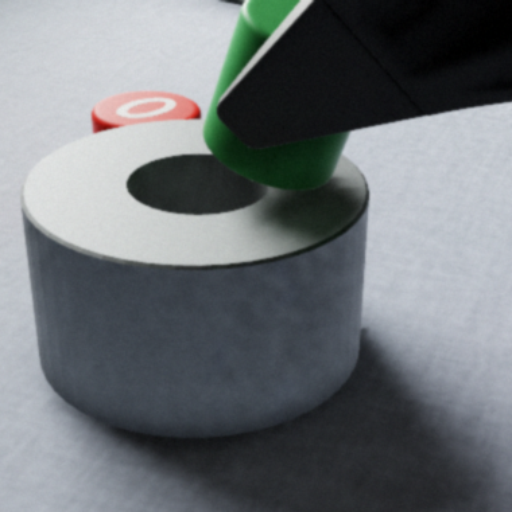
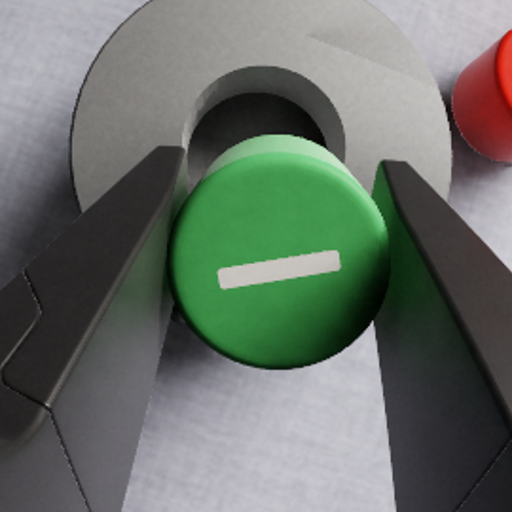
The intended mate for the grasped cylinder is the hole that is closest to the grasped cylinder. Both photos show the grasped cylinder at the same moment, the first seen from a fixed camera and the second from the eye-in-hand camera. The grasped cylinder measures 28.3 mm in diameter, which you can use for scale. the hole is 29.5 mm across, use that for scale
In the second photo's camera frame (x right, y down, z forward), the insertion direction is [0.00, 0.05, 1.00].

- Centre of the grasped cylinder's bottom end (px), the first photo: x=267, y=153
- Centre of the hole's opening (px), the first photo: x=199, y=182
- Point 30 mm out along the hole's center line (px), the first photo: x=195, y=42
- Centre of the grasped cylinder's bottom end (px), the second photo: x=277, y=219
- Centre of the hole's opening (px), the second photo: x=264, y=143
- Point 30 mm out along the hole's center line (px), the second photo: x=282, y=98
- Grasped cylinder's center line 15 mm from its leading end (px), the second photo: x=277, y=241
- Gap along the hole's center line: 6.5 mm
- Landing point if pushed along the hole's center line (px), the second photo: x=273, y=222
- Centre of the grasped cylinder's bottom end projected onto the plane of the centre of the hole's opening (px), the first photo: x=267, y=181
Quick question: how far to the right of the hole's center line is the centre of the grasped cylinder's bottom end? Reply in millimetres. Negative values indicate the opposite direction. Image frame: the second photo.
1.4
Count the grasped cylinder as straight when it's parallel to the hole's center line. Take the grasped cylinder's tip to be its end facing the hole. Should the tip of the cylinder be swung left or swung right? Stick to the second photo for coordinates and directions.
It should be swung left.
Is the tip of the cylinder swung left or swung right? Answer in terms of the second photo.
It's swung right.
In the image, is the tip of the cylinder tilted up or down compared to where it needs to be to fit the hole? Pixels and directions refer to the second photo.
up
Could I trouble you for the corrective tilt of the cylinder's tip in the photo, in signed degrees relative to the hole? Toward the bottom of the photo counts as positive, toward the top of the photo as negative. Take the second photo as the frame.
+17°
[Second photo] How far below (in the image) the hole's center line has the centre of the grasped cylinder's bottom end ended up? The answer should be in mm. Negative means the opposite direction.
14.1
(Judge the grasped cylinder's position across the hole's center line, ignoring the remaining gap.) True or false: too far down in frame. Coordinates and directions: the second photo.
True
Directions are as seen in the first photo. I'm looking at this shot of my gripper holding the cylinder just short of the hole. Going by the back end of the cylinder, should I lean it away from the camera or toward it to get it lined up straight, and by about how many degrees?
Away from the camera, 6°
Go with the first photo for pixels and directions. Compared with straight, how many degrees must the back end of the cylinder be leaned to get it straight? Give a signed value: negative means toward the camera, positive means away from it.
+6°
